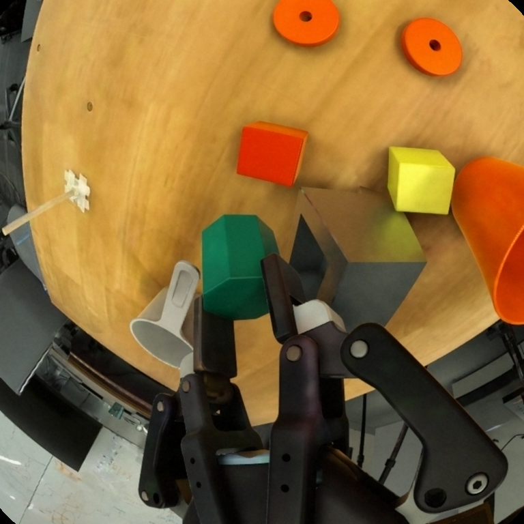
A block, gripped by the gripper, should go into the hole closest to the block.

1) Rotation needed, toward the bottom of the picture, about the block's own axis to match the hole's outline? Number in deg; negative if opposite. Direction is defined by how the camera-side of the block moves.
-11
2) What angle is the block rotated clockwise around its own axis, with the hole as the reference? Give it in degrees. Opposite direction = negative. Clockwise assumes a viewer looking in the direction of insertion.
11
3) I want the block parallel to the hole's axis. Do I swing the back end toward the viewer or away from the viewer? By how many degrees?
3° away
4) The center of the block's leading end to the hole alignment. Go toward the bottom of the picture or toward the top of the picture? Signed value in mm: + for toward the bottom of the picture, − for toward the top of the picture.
0.6
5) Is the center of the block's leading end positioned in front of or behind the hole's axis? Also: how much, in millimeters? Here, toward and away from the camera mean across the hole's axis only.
2.0 mm behind
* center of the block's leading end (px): [277, 267]
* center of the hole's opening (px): [303, 268]
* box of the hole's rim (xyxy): [286, 212, 328, 325]
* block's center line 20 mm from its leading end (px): [237, 268]
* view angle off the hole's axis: 69°
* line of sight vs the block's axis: 73°
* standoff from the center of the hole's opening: 13.1 mm
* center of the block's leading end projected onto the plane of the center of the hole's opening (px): [301, 267]
